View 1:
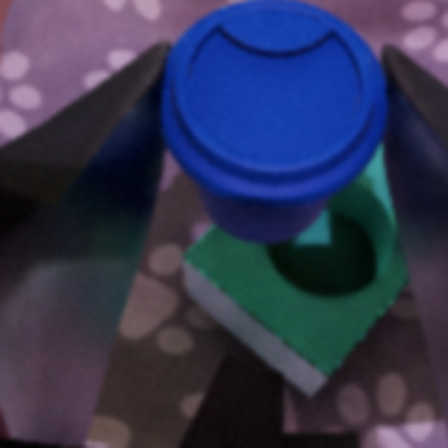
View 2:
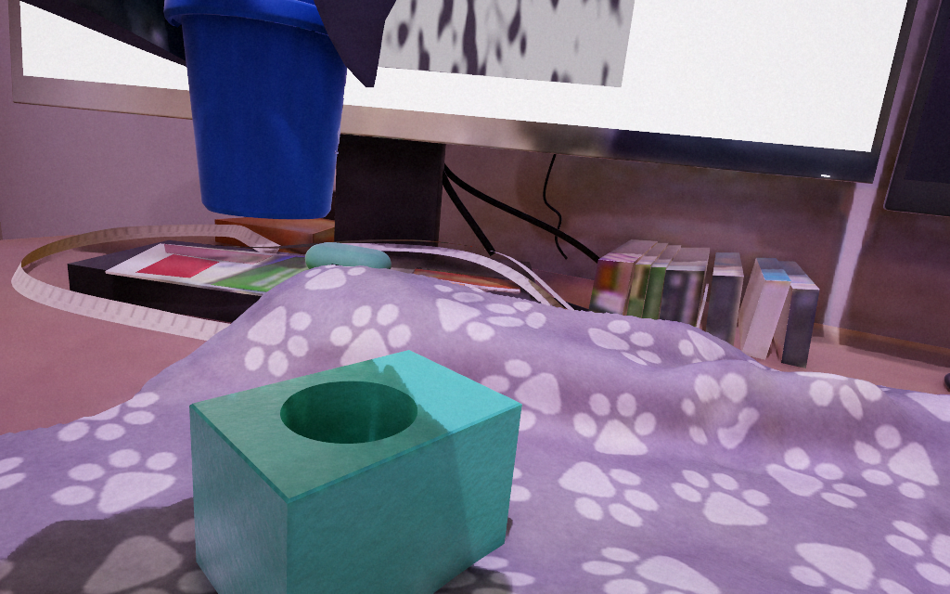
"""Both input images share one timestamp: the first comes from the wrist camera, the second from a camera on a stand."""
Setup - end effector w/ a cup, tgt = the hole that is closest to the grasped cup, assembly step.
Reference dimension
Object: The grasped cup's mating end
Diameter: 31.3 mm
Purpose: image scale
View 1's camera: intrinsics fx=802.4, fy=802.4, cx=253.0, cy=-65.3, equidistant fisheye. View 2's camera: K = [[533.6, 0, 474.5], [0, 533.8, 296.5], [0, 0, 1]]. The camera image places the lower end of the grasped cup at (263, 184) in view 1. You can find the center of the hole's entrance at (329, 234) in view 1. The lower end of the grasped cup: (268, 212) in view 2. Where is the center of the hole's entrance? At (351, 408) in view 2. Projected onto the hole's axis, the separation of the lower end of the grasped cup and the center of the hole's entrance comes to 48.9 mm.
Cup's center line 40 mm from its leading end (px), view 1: (273, 93)
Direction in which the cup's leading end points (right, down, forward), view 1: [-0.03, 0.64, 0.77]
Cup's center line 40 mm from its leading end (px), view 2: (269, 20)
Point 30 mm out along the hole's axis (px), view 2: (355, 296)
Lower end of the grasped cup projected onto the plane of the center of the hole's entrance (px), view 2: (269, 408)
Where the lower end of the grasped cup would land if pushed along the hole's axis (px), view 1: (256, 250)
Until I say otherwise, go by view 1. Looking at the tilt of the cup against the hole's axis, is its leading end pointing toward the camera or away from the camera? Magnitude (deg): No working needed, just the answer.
Toward, 1°
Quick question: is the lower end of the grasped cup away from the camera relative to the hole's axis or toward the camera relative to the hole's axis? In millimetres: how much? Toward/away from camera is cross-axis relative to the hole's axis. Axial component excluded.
Toward, 9.1 mm
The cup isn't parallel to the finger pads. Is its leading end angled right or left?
Left
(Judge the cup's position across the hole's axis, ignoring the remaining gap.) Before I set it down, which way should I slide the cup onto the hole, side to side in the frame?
Right
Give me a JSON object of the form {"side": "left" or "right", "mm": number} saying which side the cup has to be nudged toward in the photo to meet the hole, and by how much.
{"side": "right", "mm": 17.7}
